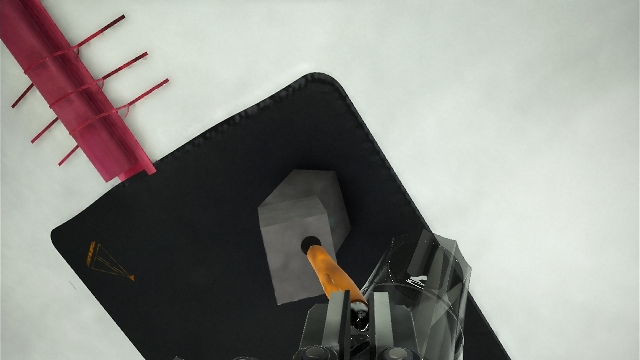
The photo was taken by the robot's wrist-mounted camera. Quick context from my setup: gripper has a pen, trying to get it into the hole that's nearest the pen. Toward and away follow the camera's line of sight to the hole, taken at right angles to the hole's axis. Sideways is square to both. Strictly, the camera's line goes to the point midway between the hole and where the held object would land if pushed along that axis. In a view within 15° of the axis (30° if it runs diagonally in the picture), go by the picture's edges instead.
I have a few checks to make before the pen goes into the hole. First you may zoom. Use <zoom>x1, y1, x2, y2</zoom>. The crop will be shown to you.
<zoom>250, 200, 350, 300</zoom>
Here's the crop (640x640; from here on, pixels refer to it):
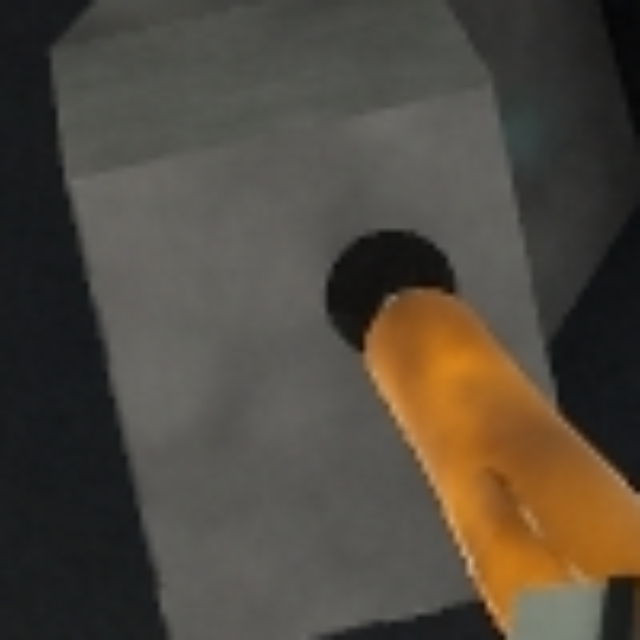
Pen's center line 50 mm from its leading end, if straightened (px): (479, 509)
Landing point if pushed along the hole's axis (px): (393, 298)
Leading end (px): (396, 306)
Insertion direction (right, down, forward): [-0.14, -0.18, 0.97]

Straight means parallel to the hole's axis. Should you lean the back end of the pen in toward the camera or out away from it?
away

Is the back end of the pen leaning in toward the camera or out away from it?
toward
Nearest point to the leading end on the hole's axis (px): (394, 302)

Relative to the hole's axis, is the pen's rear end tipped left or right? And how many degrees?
Right, 2.6°

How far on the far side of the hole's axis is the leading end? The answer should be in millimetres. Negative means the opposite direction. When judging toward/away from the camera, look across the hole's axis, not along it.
0.5
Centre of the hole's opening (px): (390, 294)
